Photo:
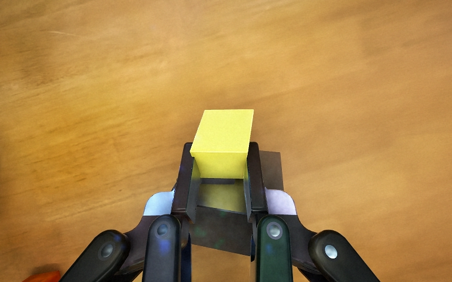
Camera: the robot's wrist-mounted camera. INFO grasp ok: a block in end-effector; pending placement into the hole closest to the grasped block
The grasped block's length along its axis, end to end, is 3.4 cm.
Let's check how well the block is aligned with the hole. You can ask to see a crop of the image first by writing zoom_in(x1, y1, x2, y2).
zoom_in(150, 70, 280, 200)
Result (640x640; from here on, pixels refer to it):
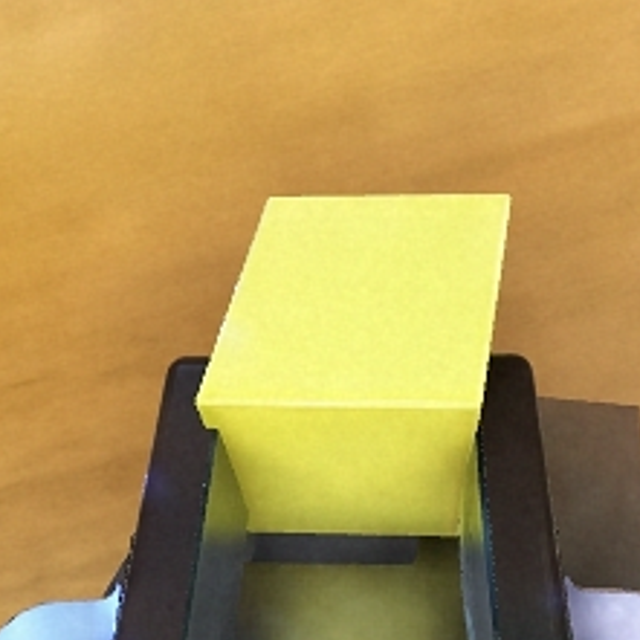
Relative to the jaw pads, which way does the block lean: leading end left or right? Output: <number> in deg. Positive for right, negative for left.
+0.2
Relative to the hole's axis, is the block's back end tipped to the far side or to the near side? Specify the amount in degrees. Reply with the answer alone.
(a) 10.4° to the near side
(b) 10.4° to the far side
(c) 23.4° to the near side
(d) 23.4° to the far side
c
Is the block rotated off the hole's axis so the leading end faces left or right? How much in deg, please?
1.3° right
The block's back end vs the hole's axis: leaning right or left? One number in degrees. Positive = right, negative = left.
-1.3
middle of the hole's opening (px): (326, 484)
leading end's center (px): (373, 440)
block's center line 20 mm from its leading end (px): (368, 360)
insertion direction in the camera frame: [0.03, 0.84, 0.54]
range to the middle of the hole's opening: 12.2 cm
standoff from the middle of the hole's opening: 7.4 mm
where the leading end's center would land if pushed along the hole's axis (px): (374, 480)
